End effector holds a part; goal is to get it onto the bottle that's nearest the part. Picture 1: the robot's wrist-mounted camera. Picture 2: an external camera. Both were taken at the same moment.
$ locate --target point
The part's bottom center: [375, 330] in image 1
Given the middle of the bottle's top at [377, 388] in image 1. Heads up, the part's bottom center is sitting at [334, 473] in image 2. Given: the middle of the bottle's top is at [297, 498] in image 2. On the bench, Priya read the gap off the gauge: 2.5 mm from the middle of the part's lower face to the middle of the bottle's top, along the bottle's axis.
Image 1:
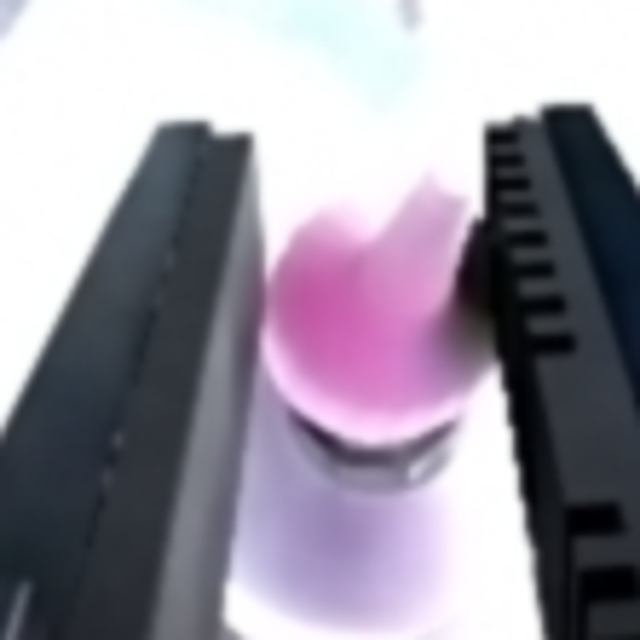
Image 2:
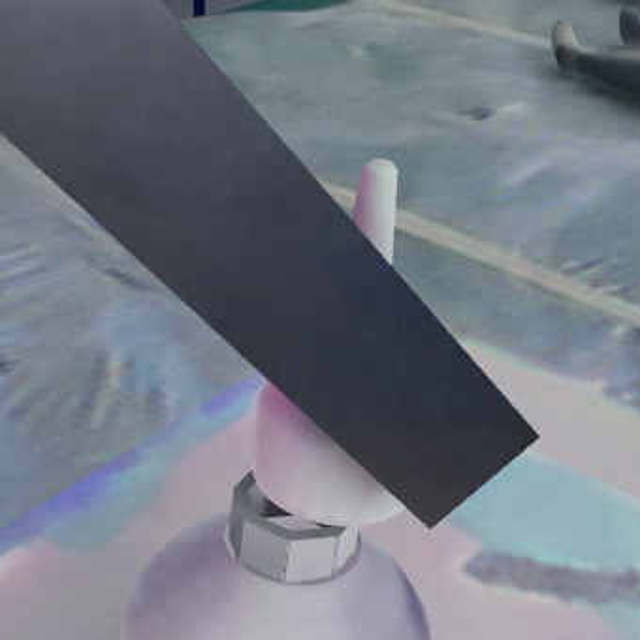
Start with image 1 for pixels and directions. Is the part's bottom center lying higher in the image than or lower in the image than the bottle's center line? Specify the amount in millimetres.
Higher, 4 mm
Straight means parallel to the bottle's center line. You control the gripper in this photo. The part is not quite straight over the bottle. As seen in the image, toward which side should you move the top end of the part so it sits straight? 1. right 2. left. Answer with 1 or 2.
2
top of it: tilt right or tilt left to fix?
left
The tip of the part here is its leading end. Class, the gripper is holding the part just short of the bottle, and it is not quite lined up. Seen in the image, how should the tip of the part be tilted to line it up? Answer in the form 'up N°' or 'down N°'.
down 3.1°
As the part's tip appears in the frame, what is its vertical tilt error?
Tip tilted up
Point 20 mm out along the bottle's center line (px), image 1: [379, 307]
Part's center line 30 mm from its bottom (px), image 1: [433, 200]
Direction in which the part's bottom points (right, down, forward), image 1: [-0.14, 0.23, 0.96]
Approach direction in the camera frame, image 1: [-0.04, 0.28, 0.96]
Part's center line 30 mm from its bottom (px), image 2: [372, 213]
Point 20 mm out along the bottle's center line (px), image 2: [321, 325]
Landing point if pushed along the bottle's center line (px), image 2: [331, 493]
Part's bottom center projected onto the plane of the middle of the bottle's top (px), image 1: [375, 339]
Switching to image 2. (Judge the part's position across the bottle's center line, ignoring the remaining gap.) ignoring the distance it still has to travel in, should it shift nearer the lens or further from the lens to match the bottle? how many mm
nearer the lens, 2 mm
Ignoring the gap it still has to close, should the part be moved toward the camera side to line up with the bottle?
Yes
